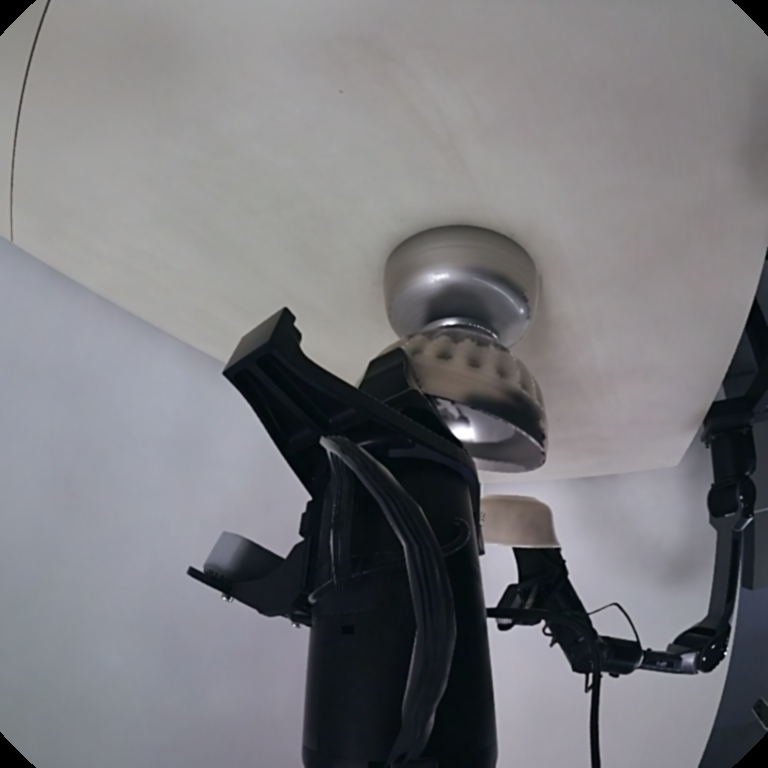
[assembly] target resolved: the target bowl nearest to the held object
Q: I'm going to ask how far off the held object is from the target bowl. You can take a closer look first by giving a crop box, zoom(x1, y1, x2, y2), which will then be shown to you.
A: zoom(370, 260, 590, 480)
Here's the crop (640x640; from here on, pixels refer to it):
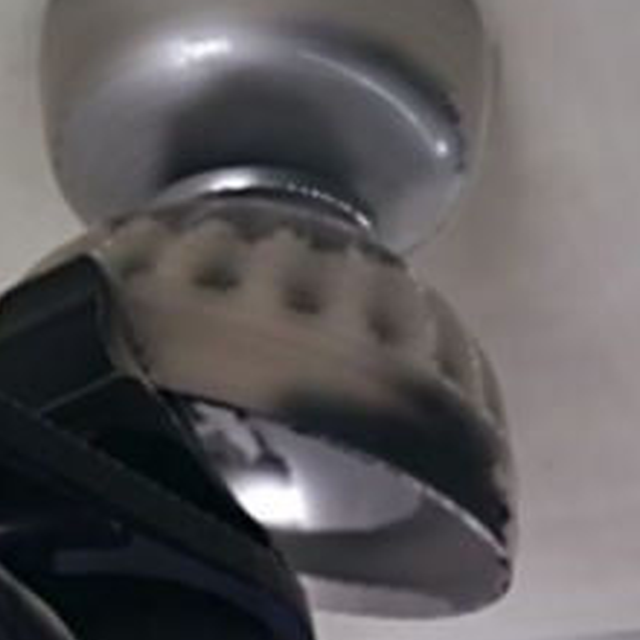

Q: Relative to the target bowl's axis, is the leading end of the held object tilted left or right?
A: right

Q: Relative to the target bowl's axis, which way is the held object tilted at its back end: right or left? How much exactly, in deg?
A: 13° left

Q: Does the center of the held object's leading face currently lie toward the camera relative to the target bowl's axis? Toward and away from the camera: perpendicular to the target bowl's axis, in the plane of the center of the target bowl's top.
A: yes

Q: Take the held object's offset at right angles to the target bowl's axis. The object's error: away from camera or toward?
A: Toward the camera.

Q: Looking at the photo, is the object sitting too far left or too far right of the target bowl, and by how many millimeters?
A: Too far right, 7.7 mm

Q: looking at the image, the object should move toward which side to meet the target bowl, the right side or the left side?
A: the left side
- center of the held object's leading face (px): [288, 276]
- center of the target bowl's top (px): [260, 252]
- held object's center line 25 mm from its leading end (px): [263, 362]
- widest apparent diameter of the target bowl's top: 236 px
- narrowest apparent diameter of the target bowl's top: 122 px
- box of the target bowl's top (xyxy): [141, 186, 377, 308]
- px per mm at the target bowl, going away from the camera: 1.9
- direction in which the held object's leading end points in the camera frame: [0.35, -0.87, 0.36]
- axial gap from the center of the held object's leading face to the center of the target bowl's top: 16.9 mm
